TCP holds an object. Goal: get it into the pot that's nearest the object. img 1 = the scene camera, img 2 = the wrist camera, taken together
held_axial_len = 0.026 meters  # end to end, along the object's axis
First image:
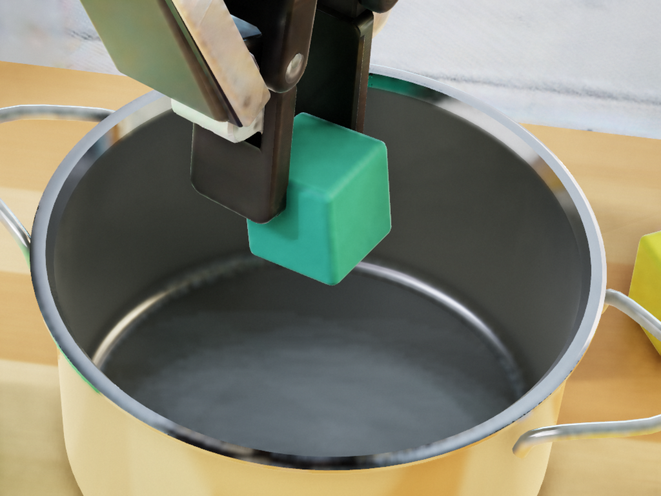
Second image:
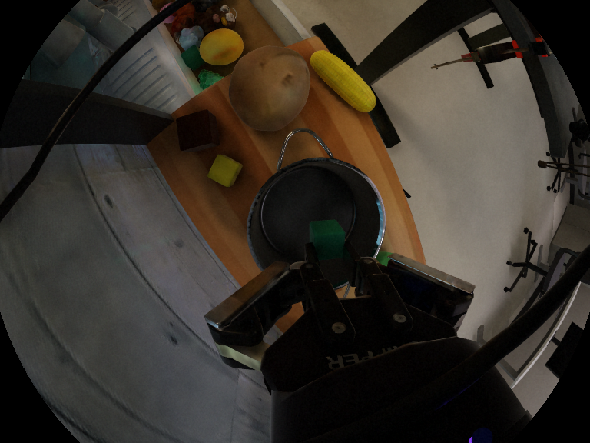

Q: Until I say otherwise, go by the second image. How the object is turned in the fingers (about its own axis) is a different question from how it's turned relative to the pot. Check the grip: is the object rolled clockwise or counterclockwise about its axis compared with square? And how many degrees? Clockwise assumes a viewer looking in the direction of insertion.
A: 0°

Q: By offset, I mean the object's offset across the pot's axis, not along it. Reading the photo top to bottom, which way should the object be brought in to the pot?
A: Toward the bottom

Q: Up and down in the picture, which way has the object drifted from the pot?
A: Up

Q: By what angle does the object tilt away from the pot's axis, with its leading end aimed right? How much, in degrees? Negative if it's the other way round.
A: 0

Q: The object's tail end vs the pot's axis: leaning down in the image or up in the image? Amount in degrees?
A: down, 8°

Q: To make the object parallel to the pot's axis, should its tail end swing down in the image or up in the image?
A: up
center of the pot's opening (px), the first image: [319, 246]
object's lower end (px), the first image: [321, 243]
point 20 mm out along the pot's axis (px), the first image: [323, 182]
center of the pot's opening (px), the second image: [321, 232]
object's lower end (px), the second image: [322, 232]
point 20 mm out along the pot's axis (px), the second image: [327, 240]
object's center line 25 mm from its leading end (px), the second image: [329, 246]
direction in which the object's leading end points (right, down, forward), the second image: [-0.11, -0.40, 0.91]
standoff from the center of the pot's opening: 1.9 mm
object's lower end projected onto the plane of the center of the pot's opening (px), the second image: [322, 231]
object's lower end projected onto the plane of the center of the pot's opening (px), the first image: [320, 249]
